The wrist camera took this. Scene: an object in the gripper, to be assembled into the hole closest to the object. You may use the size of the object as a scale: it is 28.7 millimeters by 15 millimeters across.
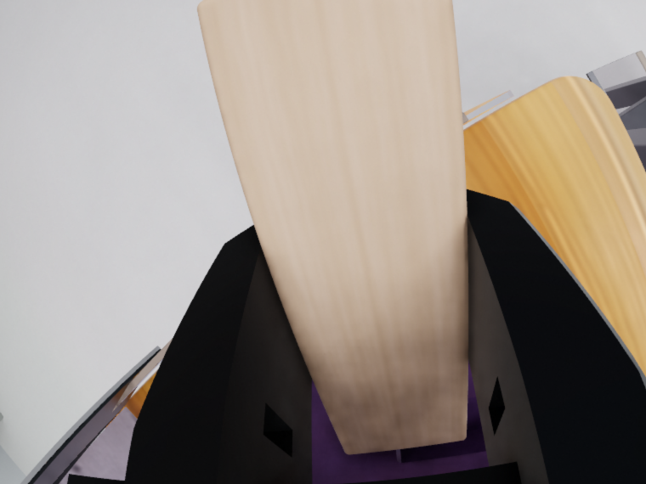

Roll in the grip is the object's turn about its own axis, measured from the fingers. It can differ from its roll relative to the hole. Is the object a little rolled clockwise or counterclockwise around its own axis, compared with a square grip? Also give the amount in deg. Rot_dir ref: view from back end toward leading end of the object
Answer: 1 degree counterclockwise
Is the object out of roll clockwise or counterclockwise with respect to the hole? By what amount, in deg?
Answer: 0 degrees
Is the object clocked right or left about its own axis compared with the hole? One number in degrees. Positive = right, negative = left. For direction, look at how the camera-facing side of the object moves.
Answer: 0
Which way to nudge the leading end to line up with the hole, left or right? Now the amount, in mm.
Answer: 13 mm right
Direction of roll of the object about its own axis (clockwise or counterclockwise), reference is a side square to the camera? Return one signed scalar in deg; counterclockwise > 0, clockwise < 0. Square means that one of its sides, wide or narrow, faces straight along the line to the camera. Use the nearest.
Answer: -5
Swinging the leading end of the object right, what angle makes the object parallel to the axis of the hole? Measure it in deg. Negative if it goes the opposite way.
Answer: -1
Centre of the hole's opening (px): (455, 426)
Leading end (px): (403, 424)
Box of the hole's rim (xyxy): [392, 392, 521, 463]
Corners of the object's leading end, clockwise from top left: (346, 406), (456, 392), (467, 441), (345, 456)
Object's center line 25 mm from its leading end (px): (389, 352)
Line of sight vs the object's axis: 35 degrees
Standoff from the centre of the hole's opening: 3 mm
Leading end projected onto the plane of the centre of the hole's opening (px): (404, 431)
